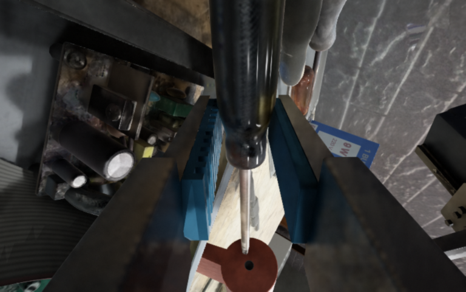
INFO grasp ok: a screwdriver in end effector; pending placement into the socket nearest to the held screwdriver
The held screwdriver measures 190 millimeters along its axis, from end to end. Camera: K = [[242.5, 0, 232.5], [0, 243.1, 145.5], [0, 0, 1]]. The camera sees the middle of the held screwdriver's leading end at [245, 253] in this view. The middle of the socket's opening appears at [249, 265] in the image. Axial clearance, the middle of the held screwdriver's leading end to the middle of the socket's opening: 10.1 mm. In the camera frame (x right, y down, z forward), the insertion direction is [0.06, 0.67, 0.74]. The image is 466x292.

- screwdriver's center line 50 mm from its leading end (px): [245, 217]
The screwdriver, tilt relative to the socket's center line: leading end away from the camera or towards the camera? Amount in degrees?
towards, 3.0°
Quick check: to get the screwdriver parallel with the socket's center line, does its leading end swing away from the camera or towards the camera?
away
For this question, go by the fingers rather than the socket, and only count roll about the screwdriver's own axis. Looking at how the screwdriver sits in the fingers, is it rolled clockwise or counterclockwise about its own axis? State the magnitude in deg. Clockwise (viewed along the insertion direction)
Unclear from this view: probably between 21.0° clockwise and 10.0° counterclockwise. I'd look again from closer, or from another side.
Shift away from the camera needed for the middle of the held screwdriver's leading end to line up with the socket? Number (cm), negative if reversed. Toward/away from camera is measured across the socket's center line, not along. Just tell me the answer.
-0.51
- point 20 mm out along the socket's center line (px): [249, 256]
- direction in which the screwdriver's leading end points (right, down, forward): [0.03, 0.71, 0.71]
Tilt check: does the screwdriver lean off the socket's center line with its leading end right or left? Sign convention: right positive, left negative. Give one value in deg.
-1.2
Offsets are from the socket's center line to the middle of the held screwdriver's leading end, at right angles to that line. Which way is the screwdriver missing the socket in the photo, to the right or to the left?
It's missing it to the left.
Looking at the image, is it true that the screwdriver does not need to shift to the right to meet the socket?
No
